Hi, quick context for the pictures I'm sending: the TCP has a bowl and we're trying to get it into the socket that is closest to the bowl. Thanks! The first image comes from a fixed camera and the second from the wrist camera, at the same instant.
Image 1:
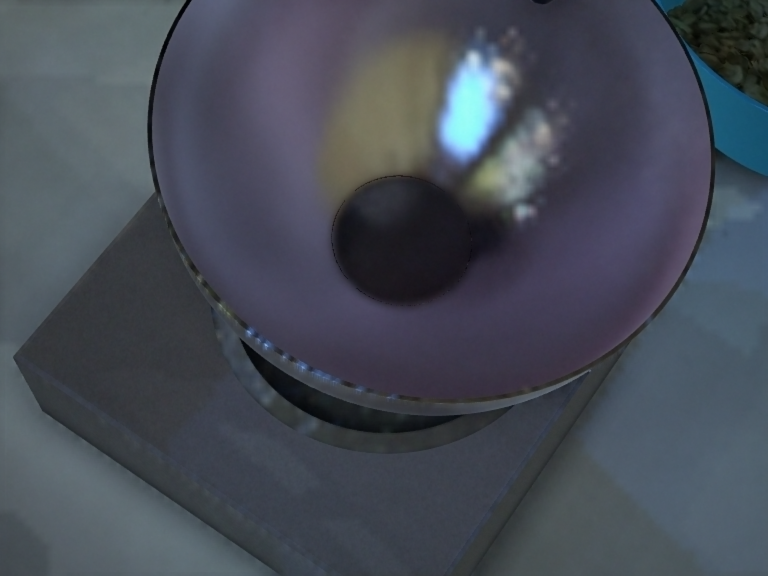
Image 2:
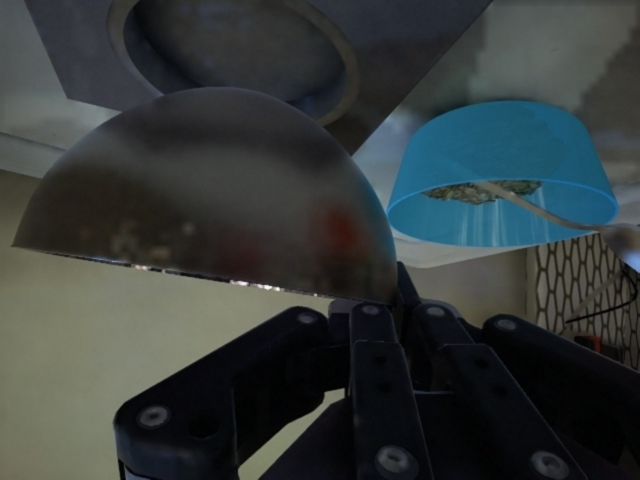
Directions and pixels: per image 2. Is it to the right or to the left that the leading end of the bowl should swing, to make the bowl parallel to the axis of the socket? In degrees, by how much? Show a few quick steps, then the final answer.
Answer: Leading end at [252, 110]
50 mm back along its center line: [226, 244]
If it were straight, that would be at [229, 242]
The difference has a component of 2.5 px to the left
At about 2.98 px/mm, that's 2.5 / 2.98 = 0.8 mm
Its back end leans asin(0.8 / 50) = 1° that way, so its leading end points to the right
So: 1° left
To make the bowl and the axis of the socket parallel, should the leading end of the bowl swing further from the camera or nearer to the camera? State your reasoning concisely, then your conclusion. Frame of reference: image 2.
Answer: If it were straight, the bowl would be seen about 60° from end-on
It's seen about 68° from end-on
Its back end leans 68 - 60 = 8° further from the camera, so its leading end points nearer to the camera
So: Further
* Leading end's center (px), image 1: [402, 240]
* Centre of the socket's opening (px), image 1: [387, 285]
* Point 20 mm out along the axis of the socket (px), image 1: [387, 250]
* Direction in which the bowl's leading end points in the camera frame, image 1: [-0.10, 0.35, 0.93]
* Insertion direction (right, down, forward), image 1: [0.01, 0.43, 0.90]
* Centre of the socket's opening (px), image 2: [238, 72]
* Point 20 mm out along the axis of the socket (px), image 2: [230, 120]
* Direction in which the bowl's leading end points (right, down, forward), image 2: [0.16, -0.98, 0.14]
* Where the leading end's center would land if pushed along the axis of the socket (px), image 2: [257, 77]
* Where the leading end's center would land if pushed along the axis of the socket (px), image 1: [402, 265]
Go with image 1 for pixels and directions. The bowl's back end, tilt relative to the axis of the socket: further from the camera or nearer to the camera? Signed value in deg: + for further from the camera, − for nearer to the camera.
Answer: -5
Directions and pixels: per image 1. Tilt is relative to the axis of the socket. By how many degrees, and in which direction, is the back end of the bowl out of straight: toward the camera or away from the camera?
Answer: 5°, toward the camera
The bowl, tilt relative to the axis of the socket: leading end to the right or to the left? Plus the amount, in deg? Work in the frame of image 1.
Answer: 6° left
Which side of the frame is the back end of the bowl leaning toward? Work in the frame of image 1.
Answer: Right
